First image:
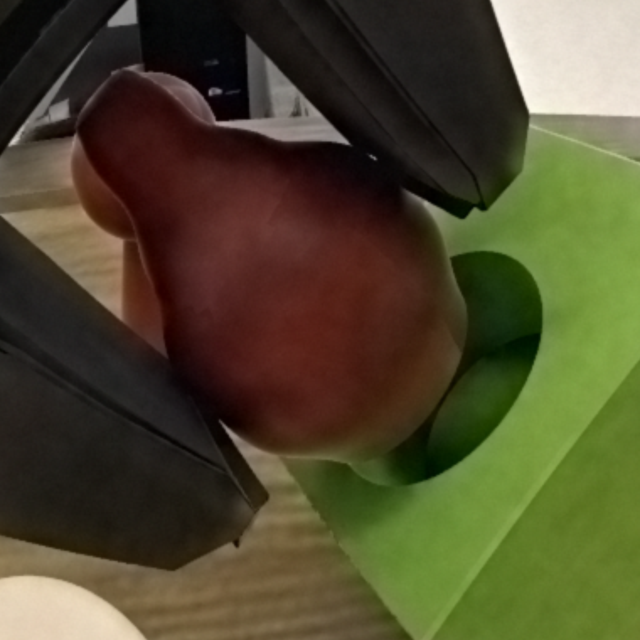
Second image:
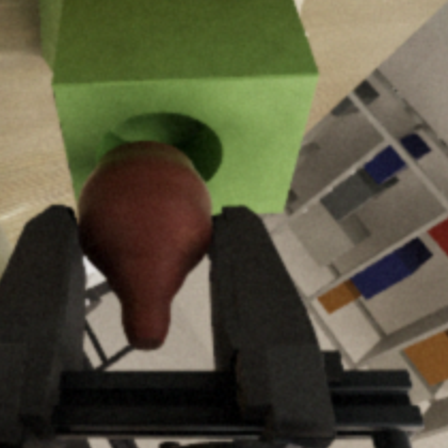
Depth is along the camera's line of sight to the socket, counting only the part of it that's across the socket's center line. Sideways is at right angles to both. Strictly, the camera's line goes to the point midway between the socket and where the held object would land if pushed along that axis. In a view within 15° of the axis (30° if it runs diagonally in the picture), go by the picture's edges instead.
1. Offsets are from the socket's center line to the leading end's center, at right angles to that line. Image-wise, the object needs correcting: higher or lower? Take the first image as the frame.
Higher
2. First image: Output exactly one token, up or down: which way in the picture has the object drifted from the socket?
down
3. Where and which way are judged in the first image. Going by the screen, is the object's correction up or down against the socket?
The correction is up on the screen.
